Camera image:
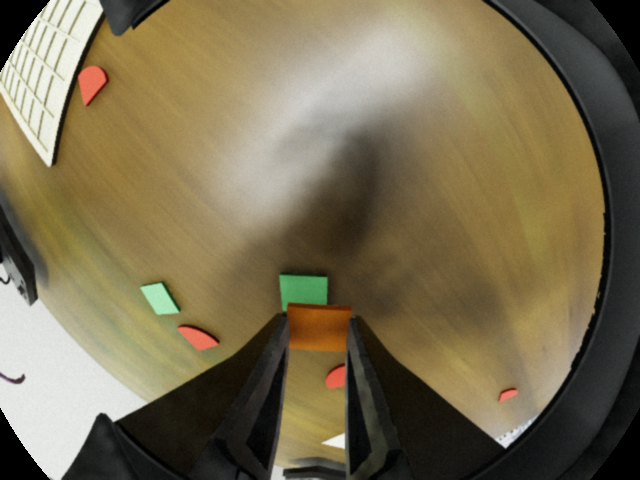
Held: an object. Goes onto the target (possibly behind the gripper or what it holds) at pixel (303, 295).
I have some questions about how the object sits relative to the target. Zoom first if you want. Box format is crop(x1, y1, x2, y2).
crop(230, 210, 390, 370)
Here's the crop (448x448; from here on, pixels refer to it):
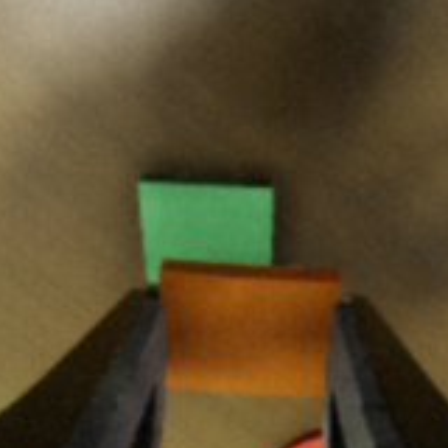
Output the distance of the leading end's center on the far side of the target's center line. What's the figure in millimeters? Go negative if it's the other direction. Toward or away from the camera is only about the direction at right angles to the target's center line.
-9.0
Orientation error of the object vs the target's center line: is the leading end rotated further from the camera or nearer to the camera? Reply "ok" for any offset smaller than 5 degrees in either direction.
ok
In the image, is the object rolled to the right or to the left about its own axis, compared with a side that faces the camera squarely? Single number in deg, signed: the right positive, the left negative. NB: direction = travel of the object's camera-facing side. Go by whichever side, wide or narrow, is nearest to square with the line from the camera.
-1.8
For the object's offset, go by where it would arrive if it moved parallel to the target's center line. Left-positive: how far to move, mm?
9.0 mm
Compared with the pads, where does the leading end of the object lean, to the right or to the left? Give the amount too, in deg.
Hard to tell from this view: somewhere between 18.0 degrees left and 12.0 degrees right. I'd look again from closer, or from another side.
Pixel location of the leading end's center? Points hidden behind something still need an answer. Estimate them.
(248, 325)
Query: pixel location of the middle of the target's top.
(206, 239)
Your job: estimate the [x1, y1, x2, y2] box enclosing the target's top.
[136, 181, 273, 291]
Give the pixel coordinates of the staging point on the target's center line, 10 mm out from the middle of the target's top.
(199, 273)
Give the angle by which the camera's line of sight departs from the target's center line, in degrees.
38.6
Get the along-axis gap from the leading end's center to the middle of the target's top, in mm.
30.4
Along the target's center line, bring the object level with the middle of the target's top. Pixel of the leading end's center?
(259, 208)
